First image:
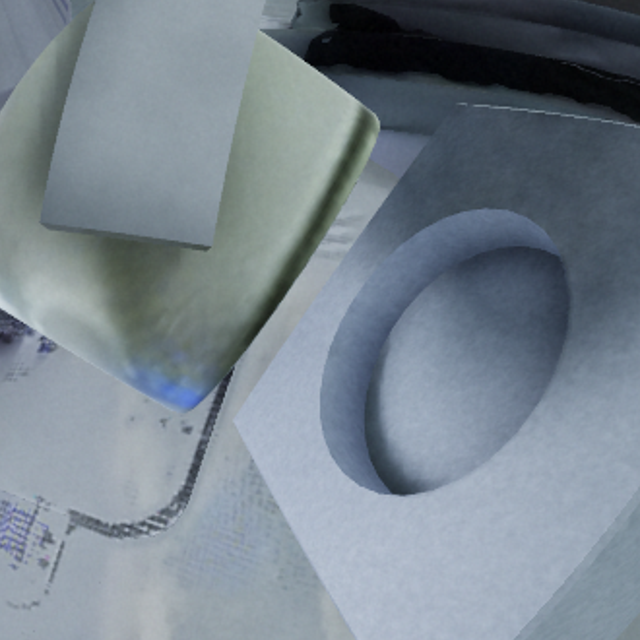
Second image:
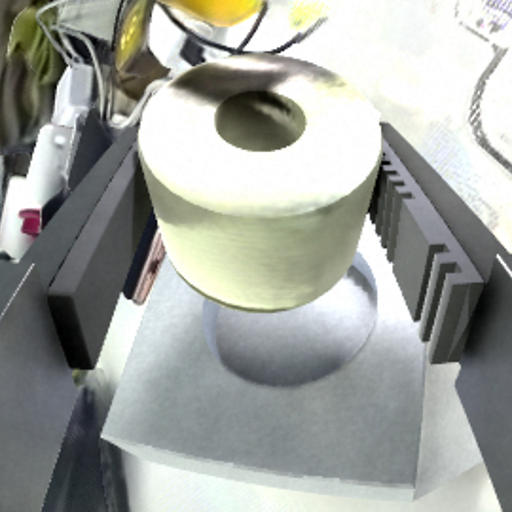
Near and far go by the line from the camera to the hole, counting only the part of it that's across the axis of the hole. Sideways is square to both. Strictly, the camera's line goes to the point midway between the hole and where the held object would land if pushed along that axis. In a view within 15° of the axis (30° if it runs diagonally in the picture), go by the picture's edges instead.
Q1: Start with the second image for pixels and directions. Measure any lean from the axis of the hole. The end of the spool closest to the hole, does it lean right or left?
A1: It leans left.
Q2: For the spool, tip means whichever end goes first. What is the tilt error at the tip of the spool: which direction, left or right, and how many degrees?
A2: Left, 13°
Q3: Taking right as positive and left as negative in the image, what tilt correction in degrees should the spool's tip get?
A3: 13°
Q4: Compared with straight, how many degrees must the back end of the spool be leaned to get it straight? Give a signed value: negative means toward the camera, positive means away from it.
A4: +8°
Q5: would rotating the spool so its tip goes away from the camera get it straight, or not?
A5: no
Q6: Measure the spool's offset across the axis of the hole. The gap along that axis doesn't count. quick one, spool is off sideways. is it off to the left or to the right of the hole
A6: to the right
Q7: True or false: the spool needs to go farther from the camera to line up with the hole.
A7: False
